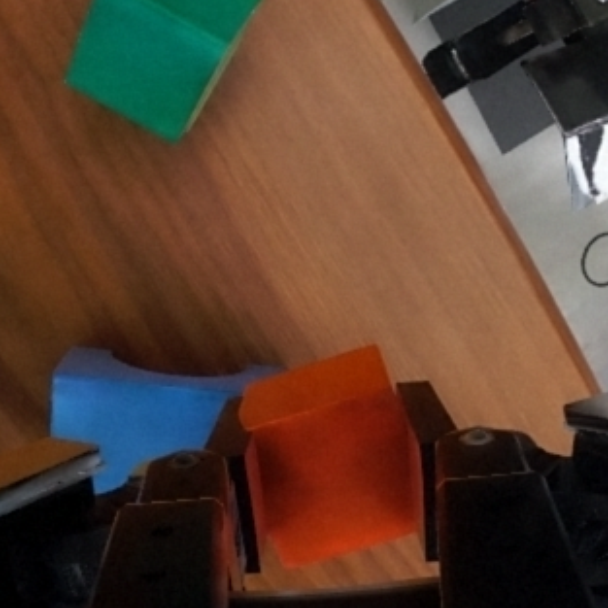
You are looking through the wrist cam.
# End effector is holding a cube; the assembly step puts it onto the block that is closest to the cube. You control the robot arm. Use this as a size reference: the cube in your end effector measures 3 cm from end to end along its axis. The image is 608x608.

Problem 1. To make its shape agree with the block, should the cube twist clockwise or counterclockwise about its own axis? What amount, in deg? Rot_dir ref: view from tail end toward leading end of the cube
25 deg clockwise
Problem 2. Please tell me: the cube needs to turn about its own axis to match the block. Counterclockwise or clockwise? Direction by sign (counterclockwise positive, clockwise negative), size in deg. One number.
-25
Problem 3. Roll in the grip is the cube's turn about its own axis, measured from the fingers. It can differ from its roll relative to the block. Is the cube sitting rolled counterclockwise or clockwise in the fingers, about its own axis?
counterclockwise
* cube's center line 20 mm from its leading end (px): (333, 459)
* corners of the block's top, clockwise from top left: (51, 371), (309, 396), (296, 508), (48, 488)
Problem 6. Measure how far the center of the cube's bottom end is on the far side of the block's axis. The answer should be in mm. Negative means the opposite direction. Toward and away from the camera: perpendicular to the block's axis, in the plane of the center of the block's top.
-1.6
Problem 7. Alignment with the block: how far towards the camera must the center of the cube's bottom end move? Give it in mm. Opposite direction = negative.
-1.6
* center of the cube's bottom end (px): (332, 423)
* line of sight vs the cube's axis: 20 deg
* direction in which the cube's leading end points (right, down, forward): [-0.04, -0.05, 1.00]
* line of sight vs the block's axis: 21 deg
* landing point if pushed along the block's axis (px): (318, 402)
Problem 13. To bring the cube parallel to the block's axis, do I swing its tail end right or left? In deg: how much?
11 deg right
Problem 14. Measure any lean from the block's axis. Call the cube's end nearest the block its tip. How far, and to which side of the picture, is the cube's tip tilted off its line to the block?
11° to the right
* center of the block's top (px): (176, 445)
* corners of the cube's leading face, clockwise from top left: (245, 383), (376, 341), (416, 460), (290, 499)
